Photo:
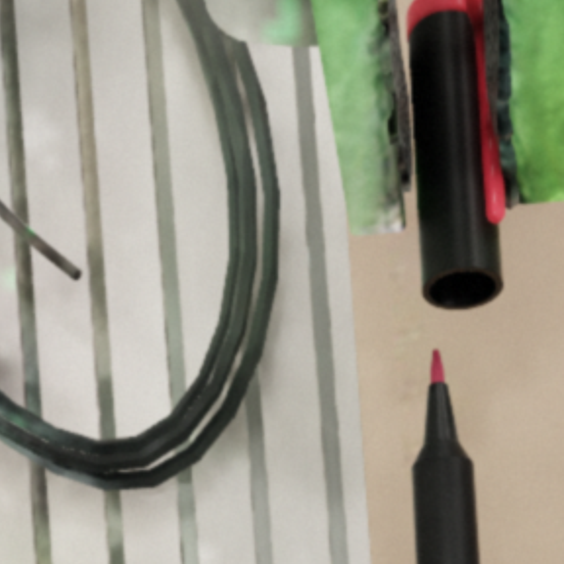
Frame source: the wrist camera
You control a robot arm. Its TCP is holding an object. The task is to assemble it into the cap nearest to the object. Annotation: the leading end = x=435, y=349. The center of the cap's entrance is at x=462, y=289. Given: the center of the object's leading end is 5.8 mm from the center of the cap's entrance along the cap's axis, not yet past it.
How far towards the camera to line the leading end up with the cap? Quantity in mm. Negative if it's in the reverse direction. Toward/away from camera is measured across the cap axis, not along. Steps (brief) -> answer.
Leading end at x=435, y=349, cap at x=462, y=289
Gap along the axis ≈ 5.8 mm
Pushed straight in, it lands at x=433, y=306
Its miss has a component of 14.4 px away from the camera
Scale that way ≈ 3.81 px/mm
Offset = 14.4 / 3.81 = 3.8 mm
Final answer: +3.8
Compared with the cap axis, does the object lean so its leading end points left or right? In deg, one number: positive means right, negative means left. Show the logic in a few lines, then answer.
Leading end at x=435, y=349
20 mm back along its center line: x=444, y=495
If it were straight, that would be at x=445, y=494
The difference has a component of 1.1 px left
At about 7.38 px/mm, that's 1.1 / 7.38 = 0.1 mm
Its rear end leans asin(0.1 / 20) = 0° that way
Final answer: 0
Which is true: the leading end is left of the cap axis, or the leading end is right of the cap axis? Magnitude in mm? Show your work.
Leading end at x=435, y=349, cap at x=462, y=289
Gap along the axis ≈ 5.8 mm
Pushed straight in, it lands at x=433, y=306
Its miss has a component of 30.5 px left
Scale that way ≈ 7.47 px/mm
Offset = 30.5 / 7.47 = 4.1 mm
Final answer: 4.1 mm left
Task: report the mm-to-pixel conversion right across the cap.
7.6
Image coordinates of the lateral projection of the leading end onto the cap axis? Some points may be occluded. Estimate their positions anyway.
x=465, y=332
